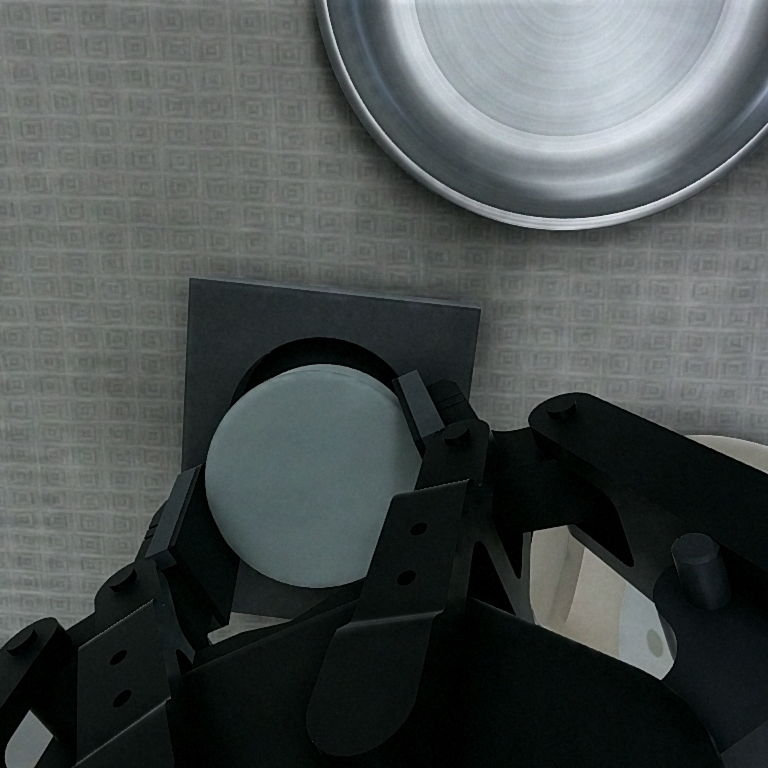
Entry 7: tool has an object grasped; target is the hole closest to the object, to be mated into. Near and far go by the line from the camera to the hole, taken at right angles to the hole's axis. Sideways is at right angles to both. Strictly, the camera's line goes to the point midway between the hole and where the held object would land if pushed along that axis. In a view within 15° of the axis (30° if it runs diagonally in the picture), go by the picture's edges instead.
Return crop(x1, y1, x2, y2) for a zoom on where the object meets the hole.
crop(180, 260, 570, 650)
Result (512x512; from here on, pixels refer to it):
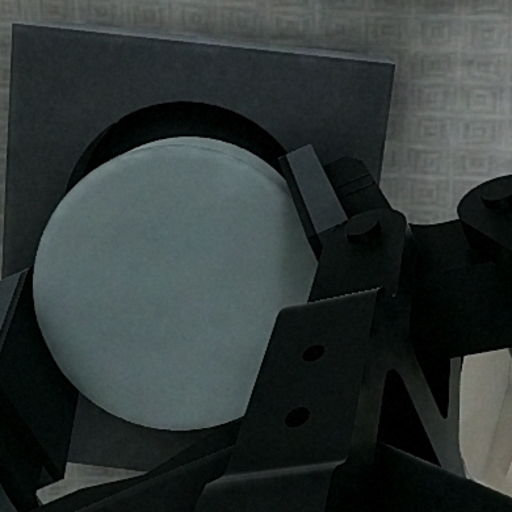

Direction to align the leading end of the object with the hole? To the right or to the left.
Left

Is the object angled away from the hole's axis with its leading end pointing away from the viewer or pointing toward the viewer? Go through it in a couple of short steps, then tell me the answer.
If it were straight, the object would be seen about 20° from end-on
It's seen about 14° from end-on
Its back end leans 20 - 14 = 6° toward the viewer, so its leading end points away from the viewer
Answer: Away

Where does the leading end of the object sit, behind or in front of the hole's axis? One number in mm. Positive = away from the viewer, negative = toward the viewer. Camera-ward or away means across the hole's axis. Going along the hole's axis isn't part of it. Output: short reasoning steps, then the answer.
Leading end at (190, 263), hole at (186, 227)
Gap along the axis ≈ 9.0 mm
Pushed straight in, it lands at (196, 250)
Its miss has a component of 17.1 px away from the viewer
Scale that way ≈ 4.51 px/mm
Offset = 17.1 / 4.51 = 3.8 mm
Answer: +3.8

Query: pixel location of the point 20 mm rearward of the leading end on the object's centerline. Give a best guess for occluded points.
(178, 288)

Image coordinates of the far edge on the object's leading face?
(134, 374)

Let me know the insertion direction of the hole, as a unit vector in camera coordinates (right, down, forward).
[0.05, -0.19, 0.98]

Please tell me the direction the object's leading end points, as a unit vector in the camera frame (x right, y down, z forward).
[0.01, -0.10, 1.00]

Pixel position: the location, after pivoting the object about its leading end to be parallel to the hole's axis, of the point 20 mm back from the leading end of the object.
(174, 298)

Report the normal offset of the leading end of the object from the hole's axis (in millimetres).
5.6 mm
